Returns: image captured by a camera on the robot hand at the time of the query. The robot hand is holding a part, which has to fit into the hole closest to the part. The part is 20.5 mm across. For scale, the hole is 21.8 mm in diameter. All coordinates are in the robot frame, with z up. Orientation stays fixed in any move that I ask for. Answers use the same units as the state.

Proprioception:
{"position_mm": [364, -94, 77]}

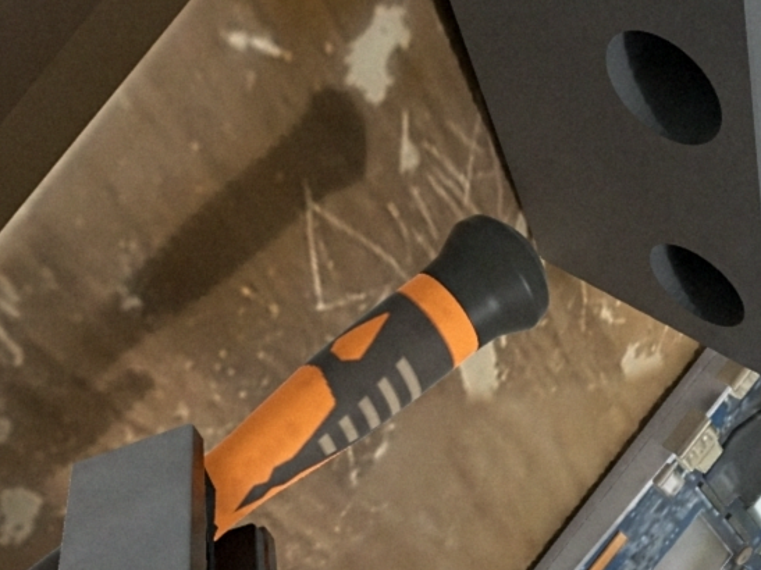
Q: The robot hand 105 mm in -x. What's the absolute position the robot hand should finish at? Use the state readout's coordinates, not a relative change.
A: [259, -94, 77]
